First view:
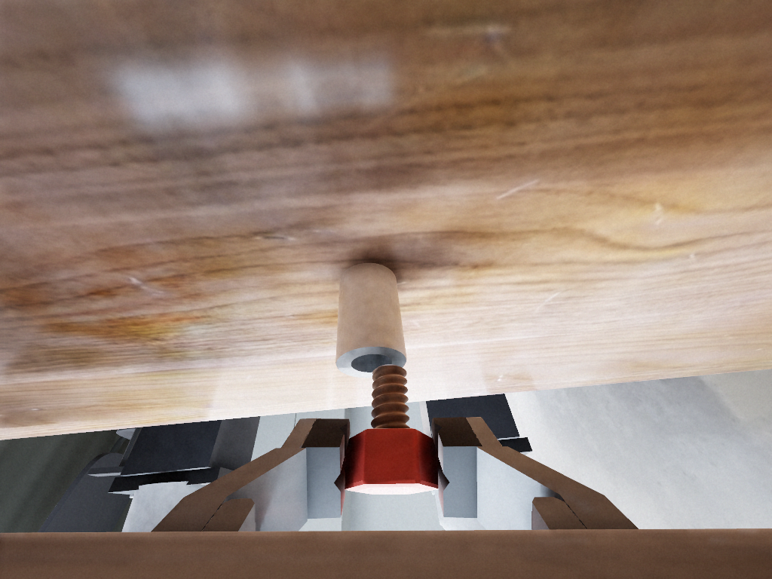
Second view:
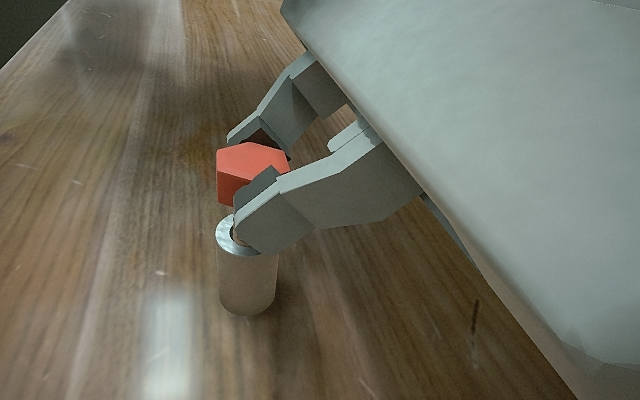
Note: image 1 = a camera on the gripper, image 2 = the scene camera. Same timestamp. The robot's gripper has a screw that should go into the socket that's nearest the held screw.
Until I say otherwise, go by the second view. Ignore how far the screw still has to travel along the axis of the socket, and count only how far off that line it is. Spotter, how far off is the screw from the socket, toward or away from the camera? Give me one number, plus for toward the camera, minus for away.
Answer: +6.3 mm

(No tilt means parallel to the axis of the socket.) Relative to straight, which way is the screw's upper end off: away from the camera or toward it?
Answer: Its upper end is off away from the camera.

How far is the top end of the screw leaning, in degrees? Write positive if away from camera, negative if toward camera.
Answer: +4°
